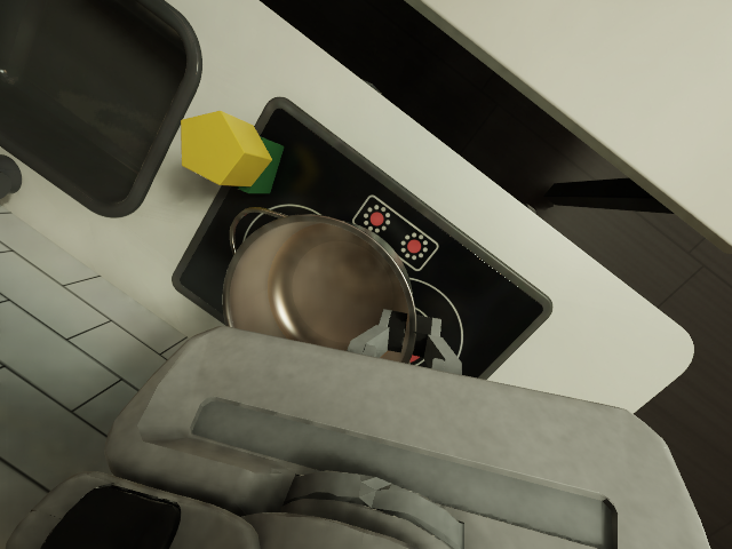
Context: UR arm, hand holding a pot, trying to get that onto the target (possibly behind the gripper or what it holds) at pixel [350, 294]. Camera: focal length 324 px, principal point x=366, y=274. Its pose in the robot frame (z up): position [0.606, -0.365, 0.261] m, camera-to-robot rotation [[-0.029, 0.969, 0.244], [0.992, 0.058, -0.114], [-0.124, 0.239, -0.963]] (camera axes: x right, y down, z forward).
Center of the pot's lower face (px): x=340, y=293
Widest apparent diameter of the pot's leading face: 126 px
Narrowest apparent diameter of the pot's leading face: 114 px
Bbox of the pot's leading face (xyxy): [283, 230, 403, 351]
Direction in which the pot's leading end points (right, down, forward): [0.24, -0.23, 0.94]
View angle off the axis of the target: 20.0°
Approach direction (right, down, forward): [0.12, -0.24, 0.96]
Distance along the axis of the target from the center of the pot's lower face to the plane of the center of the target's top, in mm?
Hard to tell at this size: roughly 25 to 54 mm. A closer look would settle it.
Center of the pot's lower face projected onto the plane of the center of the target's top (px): x=349, y=281
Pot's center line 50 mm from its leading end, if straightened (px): x=324, y=318
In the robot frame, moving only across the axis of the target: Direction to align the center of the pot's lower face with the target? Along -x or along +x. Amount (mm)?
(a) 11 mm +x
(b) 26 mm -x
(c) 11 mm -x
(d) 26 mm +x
a
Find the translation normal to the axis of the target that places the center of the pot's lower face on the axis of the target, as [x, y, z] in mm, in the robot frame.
[11.0, 1.2, 0.0]
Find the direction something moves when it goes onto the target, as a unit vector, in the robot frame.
[0.00, 0.00, -1.00]
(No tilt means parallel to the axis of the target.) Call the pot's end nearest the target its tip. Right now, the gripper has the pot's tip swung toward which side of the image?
Right
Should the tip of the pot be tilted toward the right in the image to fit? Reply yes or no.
no
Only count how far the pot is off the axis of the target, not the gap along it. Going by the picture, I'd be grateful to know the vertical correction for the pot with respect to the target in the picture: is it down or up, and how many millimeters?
Down, 11 mm
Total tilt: 7.0°
